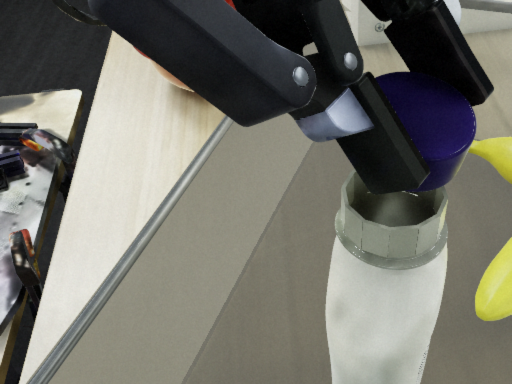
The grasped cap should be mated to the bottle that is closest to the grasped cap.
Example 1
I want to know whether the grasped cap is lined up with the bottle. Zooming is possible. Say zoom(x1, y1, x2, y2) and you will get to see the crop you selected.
zoom(260, 30, 490, 260)
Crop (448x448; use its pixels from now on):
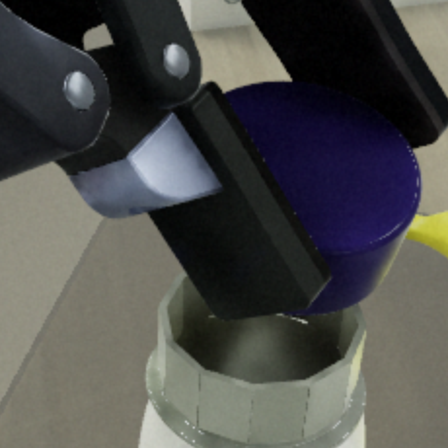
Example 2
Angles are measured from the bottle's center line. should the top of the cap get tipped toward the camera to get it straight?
no
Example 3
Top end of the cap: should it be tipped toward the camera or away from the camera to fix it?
away
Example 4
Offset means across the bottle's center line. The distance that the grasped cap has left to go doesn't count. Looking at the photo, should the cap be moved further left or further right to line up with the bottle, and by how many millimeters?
Further left, 1 mm
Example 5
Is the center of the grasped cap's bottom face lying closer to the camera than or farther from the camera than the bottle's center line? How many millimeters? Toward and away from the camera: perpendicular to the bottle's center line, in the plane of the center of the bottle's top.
Farther, 15 mm
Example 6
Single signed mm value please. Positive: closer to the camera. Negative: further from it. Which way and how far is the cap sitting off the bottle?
-15
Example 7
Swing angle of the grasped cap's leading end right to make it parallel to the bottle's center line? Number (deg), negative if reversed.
11.3
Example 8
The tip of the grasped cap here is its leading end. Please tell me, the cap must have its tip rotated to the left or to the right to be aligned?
To the right.
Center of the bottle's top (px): (261, 315)
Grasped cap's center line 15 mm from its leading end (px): (301, 170)
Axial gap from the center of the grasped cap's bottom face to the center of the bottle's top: 9 mm
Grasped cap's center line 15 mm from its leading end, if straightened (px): (284, 158)
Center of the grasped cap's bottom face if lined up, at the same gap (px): (264, 279)
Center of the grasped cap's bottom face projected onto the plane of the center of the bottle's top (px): (274, 261)
